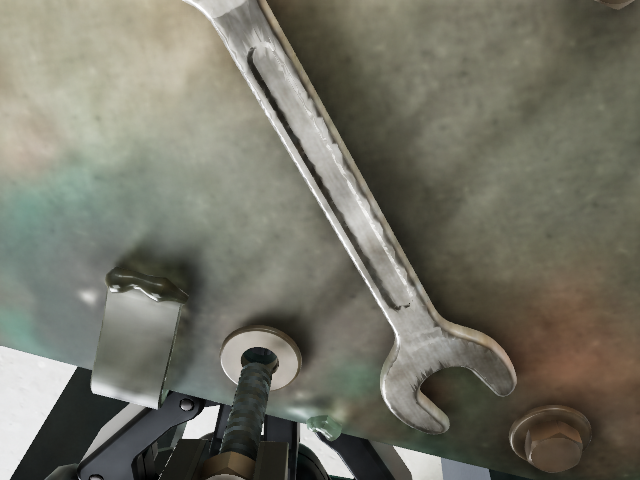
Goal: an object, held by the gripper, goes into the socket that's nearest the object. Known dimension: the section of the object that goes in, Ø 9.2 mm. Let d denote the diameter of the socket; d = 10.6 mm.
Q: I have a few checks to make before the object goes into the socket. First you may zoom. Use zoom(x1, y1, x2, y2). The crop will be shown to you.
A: zoom(170, 300, 350, 480)
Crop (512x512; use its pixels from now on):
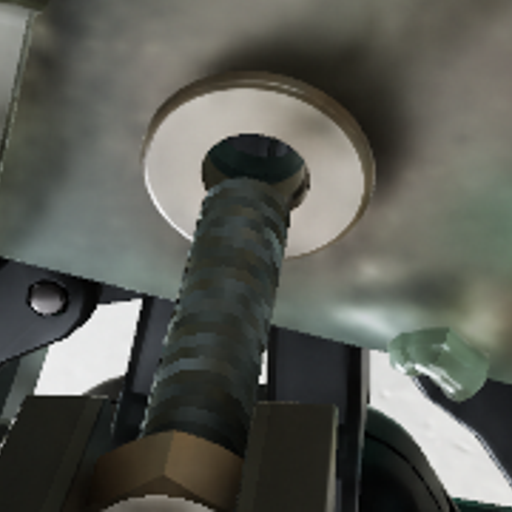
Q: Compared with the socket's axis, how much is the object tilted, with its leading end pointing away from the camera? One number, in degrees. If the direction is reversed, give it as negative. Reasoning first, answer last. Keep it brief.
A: Leading end at (246, 211)
30 mm back along its center line: (198, 417)
If it were straight, that would be at (192, 440)
The difference has a component of 22.6 px toward the camera
At about 8.23 px/mm, that's 22.6 / 8.23 = 2.7 mm
Its back end leans asin(2.7 / 30) = 5° that way, so its leading end points away from the camera
Answer: 5
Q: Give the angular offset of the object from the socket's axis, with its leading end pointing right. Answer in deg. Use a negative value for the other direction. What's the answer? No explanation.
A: 0
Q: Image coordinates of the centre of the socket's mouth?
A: (255, 176)
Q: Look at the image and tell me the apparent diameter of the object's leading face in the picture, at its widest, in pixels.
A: 90 px
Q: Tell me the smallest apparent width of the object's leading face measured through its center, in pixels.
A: 74 px
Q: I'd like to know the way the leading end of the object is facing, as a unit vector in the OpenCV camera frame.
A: [0.05, -0.40, 0.91]
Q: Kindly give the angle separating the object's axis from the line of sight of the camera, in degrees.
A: 36 degrees
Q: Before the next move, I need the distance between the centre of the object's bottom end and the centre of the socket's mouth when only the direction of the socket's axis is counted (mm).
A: 3.3 mm
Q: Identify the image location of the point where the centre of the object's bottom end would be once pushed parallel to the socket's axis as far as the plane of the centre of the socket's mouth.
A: (251, 189)
